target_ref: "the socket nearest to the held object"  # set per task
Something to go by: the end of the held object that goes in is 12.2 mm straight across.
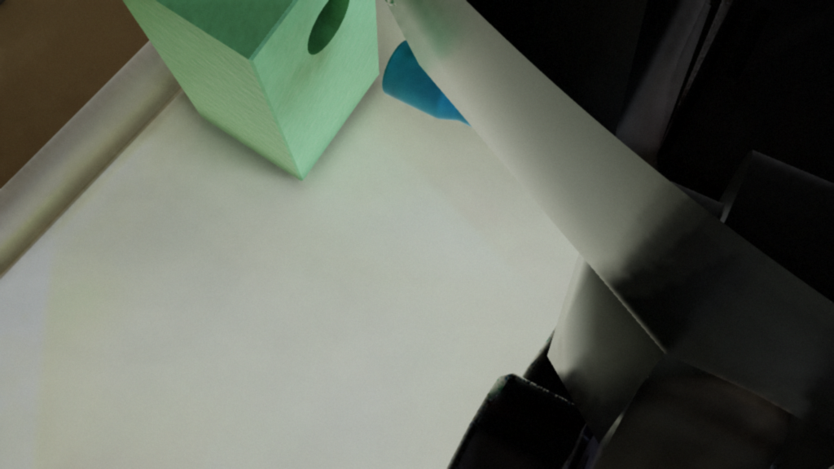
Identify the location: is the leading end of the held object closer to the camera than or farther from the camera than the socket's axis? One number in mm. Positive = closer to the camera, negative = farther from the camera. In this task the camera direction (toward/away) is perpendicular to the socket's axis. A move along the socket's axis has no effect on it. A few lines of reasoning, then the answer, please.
Leading end at [396, 66], socket at [328, 22]
Gap along the axis ≈ 16.4 mm
Pushed straight in, it lands at [330, 25]
Its miss has a component of 2.6 px farther from the camera
Scale that way ≈ 1.57 px/mm
Offset = 2.6 / 1.57 = 1.7 mm
Answer: -1.7
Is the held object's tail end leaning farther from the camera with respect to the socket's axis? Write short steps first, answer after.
If it were straight, the held object would be seen about 77° from end-on
It's seen about 71° from end-on
Its tail end leans 77 - 71 = 6° closer to the camera, so its leading end points farther from the camera
Answer: No
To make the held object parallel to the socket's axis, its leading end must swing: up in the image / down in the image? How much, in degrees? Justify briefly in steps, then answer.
Leading end at [396, 66]
10 mm back along its center line: [438, 86]
If it were straight, that would be at [436, 91]
The difference has a component of 5.0 px up in the image
At about 4.97 px/mm, that's 5.0 / 4.97 = 1.0 mm
Its tail end leans asin(1.0 / 10) = 6° that way, so its leading end points down in the image
Answer: Up, 6 degrees
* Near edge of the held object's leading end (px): [387, 61]
